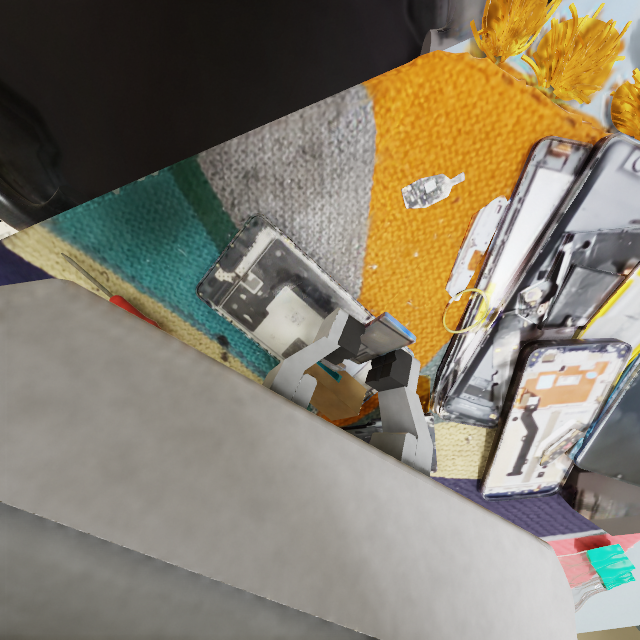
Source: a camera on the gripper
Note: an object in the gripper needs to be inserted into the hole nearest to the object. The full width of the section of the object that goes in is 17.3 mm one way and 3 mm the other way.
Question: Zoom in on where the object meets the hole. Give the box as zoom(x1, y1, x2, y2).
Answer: zoom(280, 280, 440, 440)
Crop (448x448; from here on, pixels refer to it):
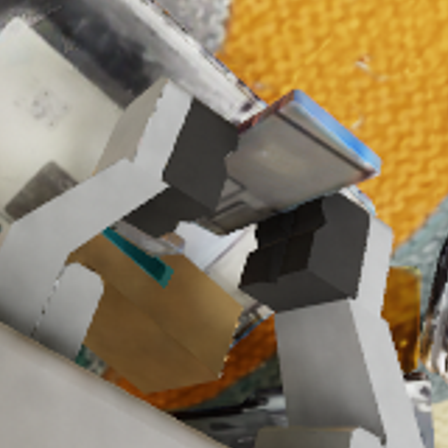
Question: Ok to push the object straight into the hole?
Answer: Not yet. Tilt the object's back end 10° farther from the camera, pivoting on its leading end. Turn it 7° clockwise, as seen from its back end. Shift the object 3.0 mm down in the image and 3.6 mm farther from the camera. Then slide it straight in.
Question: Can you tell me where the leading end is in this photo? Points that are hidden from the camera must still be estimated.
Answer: (129, 236)
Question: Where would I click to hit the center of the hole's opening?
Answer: (134, 249)
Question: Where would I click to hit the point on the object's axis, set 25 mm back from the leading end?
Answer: (189, 207)
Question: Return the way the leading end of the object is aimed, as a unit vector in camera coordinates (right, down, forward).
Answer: [-0.44, 0.37, 0.82]
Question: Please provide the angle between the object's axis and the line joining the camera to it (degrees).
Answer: 31
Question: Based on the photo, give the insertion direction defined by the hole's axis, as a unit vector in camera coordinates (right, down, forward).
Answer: [-0.56, 0.41, 0.72]
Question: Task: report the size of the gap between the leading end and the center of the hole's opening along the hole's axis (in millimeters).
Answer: 4.5
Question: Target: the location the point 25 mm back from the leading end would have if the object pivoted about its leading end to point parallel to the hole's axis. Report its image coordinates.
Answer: (204, 200)
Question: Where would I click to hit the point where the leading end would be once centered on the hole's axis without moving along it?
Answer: (146, 243)
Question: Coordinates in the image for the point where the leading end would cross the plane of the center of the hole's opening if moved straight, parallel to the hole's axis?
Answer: (117, 242)
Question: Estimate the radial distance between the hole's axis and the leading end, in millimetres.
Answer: 4.7
